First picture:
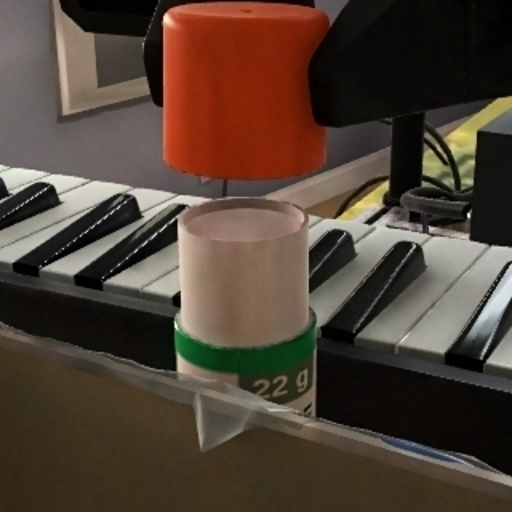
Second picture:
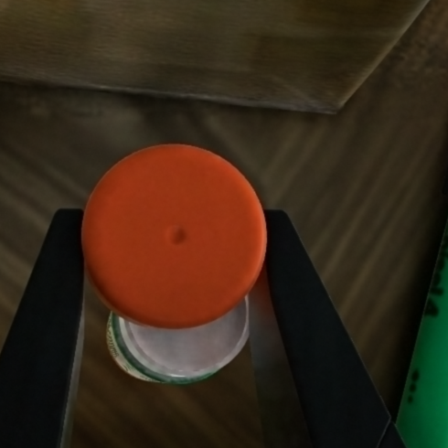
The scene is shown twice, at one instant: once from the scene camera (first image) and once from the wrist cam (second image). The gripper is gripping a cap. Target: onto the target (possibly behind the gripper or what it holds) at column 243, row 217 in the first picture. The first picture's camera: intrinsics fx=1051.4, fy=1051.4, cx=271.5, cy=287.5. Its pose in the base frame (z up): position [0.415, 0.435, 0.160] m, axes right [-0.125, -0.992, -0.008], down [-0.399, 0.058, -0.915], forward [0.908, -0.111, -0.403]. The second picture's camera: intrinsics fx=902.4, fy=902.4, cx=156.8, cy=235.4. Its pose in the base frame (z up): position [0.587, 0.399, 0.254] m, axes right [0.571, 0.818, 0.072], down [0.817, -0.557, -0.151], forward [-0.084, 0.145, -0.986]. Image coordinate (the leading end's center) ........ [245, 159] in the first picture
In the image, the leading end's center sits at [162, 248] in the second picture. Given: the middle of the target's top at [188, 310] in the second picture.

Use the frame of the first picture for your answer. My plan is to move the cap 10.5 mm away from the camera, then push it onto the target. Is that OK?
No. Swing the cap's back end 3° towards the camera, pivoting on its leading end. Then make that move, and slide it straight on.

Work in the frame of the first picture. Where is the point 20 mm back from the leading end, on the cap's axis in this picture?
[246, 32]

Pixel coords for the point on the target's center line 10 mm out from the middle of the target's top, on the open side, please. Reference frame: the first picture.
[242, 162]

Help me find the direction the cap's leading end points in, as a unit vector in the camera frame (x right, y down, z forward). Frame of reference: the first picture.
[-0.02, 0.94, 0.35]

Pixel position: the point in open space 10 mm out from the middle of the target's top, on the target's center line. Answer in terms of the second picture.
[195, 305]

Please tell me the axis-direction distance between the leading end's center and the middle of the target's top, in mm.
13.7 mm

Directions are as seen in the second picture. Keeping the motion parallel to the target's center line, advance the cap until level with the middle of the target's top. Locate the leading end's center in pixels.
[156, 258]

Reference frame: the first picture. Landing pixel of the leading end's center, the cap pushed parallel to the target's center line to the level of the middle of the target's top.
[246, 239]

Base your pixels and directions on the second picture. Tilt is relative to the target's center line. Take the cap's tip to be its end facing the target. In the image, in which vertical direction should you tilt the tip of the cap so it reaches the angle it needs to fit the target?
Down
